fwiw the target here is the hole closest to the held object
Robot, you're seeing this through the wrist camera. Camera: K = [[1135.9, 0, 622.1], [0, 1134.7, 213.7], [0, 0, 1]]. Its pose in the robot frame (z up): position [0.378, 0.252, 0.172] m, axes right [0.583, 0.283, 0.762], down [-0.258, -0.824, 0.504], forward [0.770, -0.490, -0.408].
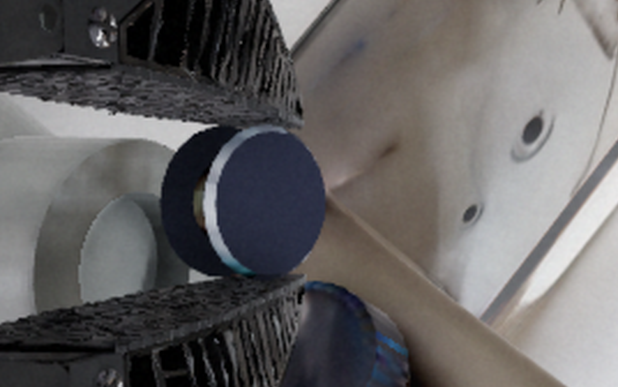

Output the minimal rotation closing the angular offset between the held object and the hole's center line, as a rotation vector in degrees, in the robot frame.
[3, 9, -5]

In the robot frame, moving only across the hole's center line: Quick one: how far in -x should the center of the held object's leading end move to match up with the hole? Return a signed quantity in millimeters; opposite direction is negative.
1.5

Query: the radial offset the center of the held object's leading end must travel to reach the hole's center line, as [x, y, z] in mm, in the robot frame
[-1.5, -11.1, 5.6]

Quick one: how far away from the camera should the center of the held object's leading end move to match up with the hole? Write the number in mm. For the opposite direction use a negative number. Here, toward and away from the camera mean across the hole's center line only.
2.6

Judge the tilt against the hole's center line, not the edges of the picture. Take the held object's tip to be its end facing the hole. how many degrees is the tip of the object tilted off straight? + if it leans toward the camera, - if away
-11°

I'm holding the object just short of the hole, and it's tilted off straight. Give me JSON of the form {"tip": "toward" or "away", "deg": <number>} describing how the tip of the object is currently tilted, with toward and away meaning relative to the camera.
{"tip": "away", "deg": 11}
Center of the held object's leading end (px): (219, 201)
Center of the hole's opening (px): (138, 267)
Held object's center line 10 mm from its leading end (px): (259, 202)
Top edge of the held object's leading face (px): (224, 126)
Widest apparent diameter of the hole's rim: 154 px
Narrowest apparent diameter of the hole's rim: 111 px
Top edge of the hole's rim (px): (143, 191)
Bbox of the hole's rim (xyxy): [78, 191, 190, 343]
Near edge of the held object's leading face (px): (153, 195)
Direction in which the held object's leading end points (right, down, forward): [-0.85, -0.03, 0.52]
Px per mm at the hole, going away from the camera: 4.2
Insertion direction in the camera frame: [-0.94, -0.03, 0.34]
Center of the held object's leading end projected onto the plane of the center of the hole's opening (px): (132, 198)
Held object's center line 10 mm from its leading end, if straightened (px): (268, 203)
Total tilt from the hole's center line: 11°
